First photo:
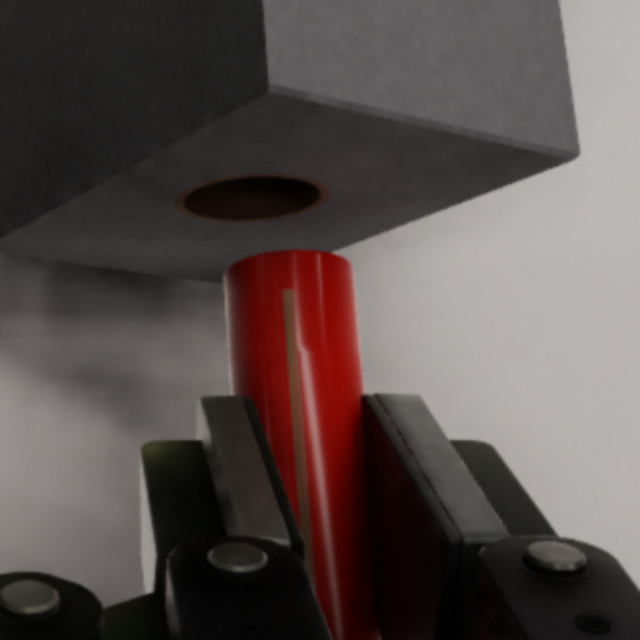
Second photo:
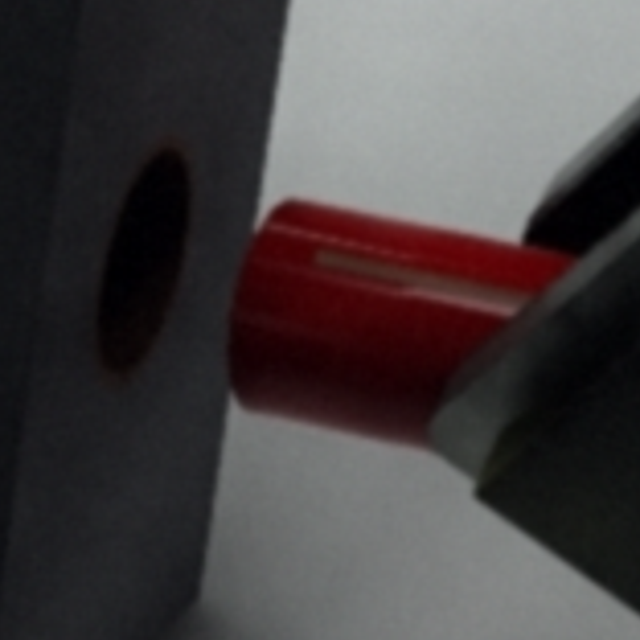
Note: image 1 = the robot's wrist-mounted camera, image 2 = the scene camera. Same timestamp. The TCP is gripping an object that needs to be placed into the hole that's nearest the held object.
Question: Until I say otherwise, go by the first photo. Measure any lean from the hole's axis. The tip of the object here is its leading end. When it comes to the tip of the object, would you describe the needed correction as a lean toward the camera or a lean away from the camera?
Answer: Toward
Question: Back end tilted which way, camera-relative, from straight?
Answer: Toward the camera.
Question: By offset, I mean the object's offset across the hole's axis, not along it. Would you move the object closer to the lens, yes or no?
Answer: Yes
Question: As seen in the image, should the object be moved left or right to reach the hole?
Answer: Left
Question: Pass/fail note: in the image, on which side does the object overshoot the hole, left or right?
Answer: Right
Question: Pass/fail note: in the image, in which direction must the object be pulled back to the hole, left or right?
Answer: Left
